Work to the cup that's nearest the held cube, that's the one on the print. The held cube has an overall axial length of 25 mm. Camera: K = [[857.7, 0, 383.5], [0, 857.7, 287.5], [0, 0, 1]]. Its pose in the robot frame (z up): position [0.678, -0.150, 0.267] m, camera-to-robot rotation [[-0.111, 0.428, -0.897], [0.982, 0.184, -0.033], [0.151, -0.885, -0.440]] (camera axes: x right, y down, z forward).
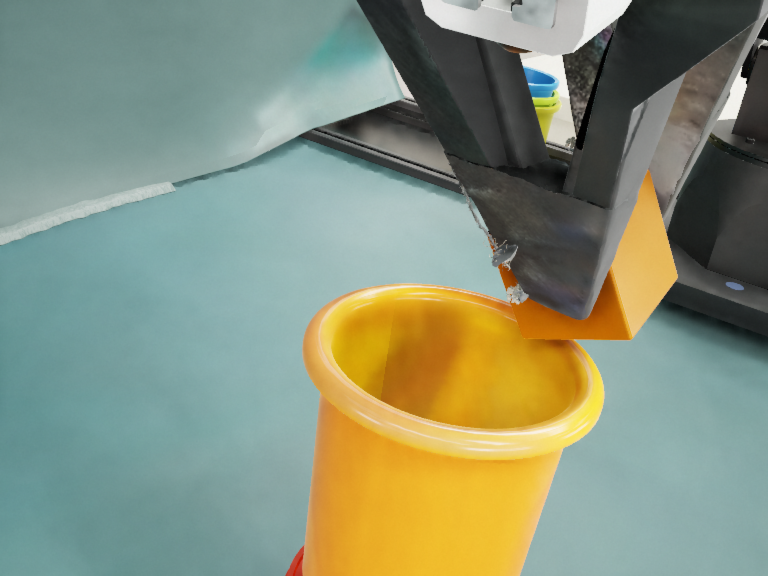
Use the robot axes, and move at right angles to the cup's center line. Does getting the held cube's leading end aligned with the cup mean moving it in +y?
no

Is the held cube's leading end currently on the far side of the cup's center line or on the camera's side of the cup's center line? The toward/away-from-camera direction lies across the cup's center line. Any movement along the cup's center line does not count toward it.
far side

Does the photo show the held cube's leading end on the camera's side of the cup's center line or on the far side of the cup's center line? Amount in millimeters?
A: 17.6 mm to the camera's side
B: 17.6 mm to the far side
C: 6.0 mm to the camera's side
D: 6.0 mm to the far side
B

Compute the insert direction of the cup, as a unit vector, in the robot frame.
[0.00, 0.00, -1.00]

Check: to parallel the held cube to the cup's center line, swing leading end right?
no

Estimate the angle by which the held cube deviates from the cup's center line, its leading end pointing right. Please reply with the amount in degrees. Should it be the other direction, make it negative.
30

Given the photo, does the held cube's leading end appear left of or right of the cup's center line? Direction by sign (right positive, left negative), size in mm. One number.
26.0

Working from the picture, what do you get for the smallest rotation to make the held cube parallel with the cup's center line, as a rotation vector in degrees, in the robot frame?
[-30, 1, 0]

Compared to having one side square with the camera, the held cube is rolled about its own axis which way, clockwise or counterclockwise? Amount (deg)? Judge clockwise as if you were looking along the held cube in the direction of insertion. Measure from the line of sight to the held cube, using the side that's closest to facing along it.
clockwise, 32 degrees
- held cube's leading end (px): (600, 309)
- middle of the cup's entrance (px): (454, 348)
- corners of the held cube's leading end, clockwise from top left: (573, 282), (679, 278), (632, 342), (521, 340)
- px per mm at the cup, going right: 5.1
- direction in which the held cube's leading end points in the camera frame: [0.35, 0.87, 0.34]
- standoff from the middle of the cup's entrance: 8.0 mm
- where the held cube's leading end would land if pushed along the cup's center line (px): (590, 342)
